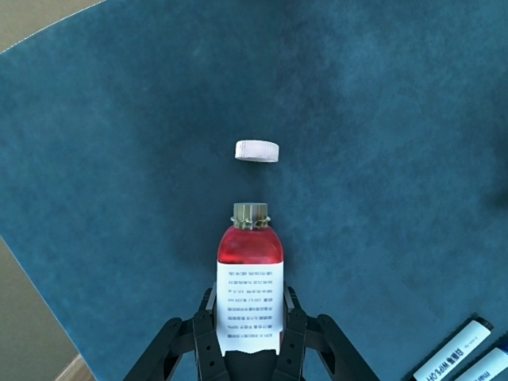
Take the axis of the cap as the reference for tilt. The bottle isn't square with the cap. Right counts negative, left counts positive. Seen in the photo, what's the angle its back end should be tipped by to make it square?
4°
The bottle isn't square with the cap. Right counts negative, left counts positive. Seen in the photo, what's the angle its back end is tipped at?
-4°
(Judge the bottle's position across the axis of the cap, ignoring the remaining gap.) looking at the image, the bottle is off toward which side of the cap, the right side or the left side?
the left side
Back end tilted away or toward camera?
toward
